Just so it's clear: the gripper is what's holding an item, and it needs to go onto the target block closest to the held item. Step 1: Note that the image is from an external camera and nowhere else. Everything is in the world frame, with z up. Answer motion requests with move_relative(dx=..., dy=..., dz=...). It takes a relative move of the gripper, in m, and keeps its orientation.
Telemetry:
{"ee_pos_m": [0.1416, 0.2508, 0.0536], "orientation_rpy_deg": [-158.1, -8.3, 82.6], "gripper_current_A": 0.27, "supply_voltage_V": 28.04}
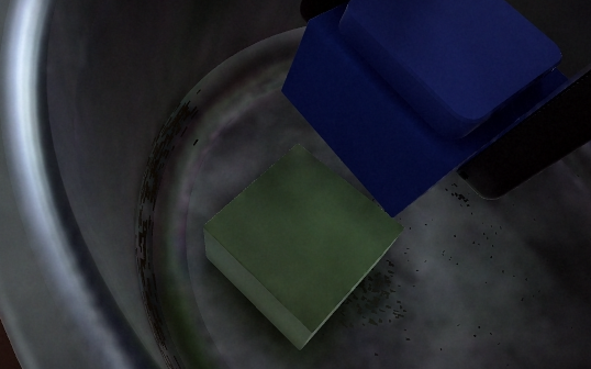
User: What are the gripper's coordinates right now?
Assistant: [0.1416, 0.2508, 0.0536]

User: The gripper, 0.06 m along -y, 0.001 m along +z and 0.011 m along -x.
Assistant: move_relative(dx=-0.0110, dy=-0.0600, dz=0.0010)

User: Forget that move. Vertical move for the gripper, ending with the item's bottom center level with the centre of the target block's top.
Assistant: move_relative(dx=0.0000, dy=0.0000, dz=-0.0214)
